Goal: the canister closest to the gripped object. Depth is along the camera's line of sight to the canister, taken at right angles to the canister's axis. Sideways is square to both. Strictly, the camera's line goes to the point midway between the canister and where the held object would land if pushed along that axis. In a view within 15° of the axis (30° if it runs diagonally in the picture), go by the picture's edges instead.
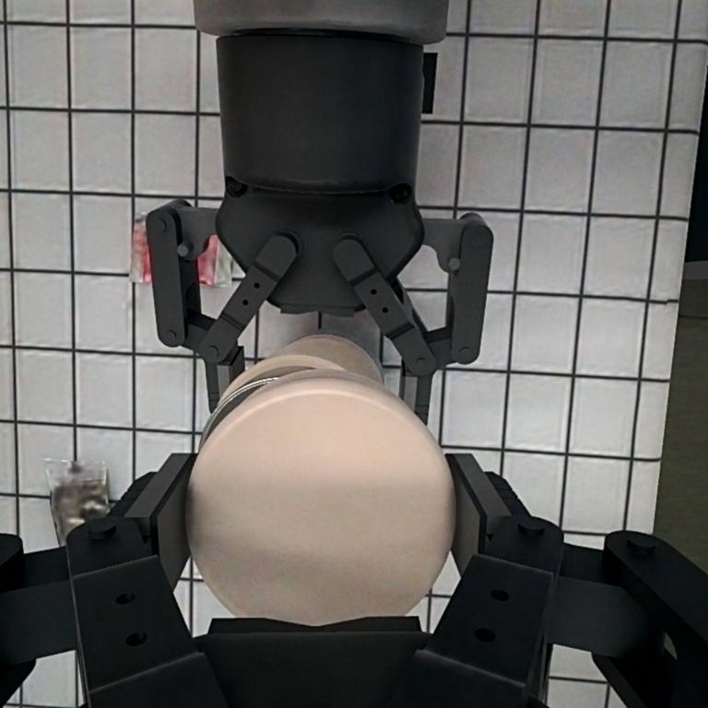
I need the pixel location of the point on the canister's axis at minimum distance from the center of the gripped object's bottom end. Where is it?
(276, 481)
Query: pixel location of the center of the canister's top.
(285, 464)
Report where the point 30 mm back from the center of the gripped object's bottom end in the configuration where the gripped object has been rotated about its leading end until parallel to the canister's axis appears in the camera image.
(310, 523)
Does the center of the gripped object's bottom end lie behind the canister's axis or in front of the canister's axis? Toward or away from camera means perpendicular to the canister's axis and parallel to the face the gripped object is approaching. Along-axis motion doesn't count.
in front
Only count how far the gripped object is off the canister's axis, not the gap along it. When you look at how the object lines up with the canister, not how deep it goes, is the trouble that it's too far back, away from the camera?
No
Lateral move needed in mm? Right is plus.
-12.4 mm
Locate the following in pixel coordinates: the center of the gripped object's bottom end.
(323, 480)
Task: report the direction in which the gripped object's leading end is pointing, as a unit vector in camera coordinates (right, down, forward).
[-0.04, -0.05, 1.00]
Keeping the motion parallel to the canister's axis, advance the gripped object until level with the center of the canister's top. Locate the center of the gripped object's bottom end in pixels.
(328, 464)
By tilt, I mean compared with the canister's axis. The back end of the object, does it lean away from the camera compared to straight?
No
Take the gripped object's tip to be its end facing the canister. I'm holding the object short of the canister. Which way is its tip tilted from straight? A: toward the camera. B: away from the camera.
B
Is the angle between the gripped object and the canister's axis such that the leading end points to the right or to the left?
left
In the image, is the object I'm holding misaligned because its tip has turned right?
No
